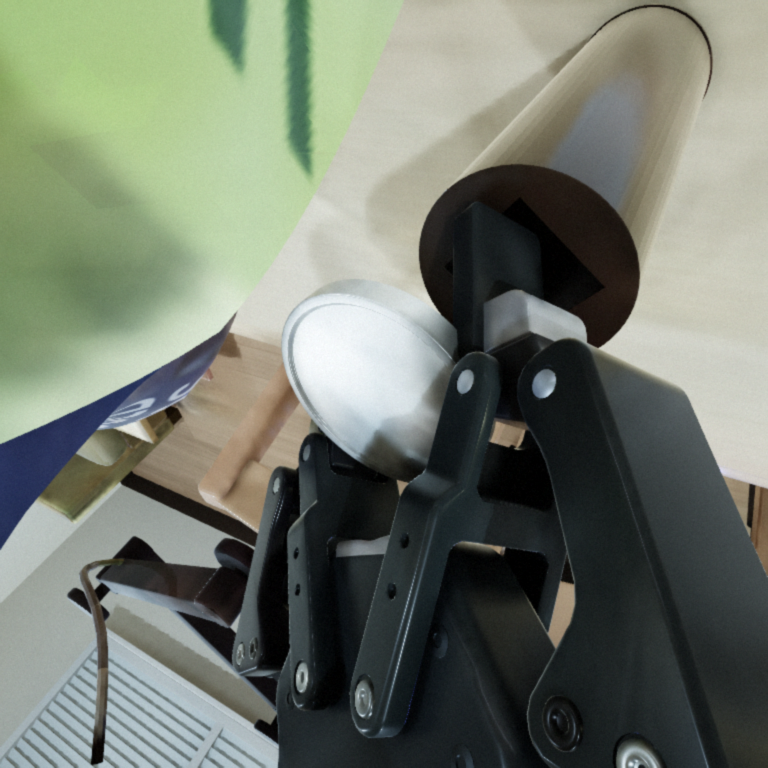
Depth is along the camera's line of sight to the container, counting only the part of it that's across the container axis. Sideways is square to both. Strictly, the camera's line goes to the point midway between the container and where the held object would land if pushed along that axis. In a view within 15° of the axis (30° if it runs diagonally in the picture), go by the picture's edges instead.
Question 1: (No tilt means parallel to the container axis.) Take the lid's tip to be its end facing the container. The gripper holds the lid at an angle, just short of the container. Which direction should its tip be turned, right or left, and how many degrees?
Left, 4 degrees
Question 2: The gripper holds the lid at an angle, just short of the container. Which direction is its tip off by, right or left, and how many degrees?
Right, 4 degrees
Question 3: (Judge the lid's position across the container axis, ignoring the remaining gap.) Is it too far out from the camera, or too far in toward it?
Too far out from the camera, 23.7 mm.
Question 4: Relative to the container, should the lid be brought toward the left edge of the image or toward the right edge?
It should be brought toward the right edge.
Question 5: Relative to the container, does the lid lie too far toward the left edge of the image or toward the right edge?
It lies too far toward the left edge.
